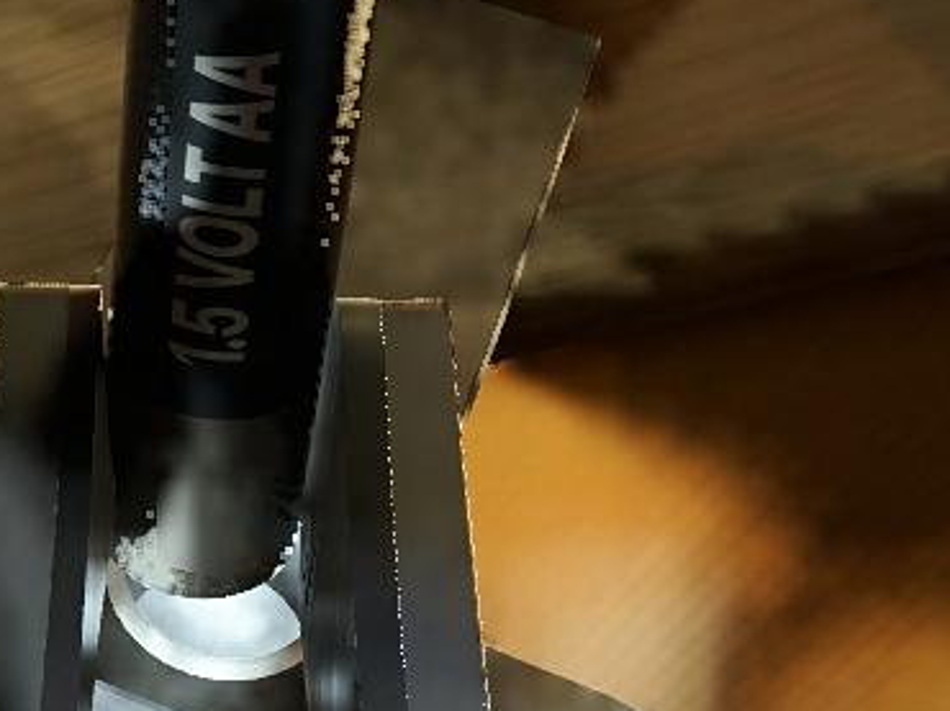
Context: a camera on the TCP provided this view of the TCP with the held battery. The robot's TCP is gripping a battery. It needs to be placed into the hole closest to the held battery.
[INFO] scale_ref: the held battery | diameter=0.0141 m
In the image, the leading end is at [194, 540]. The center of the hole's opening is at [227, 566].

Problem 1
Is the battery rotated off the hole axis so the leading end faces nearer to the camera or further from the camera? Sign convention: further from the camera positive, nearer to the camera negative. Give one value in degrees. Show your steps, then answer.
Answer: Leading end at [194, 540]
30 mm back along its center line: [231, 202]
If it were straight, that would be at [226, 293]
The difference has a component of 101.3 px further from the camera
At about 13.31 px/mm, that's 101.3 / 13.31 = 7.6 mm
Its back end leans asin(7.6 / 30) = 15° that way, so its leading end points nearer to the camera
Answer: -15
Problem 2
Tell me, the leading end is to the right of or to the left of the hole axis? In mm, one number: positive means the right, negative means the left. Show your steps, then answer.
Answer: Leading end at [194, 540], hole at [227, 566]
Gap along the axis ≈ 3.8 mm
Pushed straight in, it lands at [191, 565]
Its miss has a component of 35.5 px to the left
Scale that way ≈ 13.87 px/mm
Offset = 35.5 / 13.87 = 2.6 mm
Answer: -2.6
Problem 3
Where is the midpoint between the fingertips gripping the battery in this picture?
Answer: [212, 379]
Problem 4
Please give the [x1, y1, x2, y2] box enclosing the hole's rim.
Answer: [125, 477, 329, 660]
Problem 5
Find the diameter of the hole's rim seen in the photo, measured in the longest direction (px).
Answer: 205 px
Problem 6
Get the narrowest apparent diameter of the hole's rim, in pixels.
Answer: 181 px
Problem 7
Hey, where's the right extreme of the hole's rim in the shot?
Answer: [328, 581]
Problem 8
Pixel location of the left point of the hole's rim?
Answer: [126, 550]
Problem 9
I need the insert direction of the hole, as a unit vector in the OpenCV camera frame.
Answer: [-0.03, 0.59, 0.81]
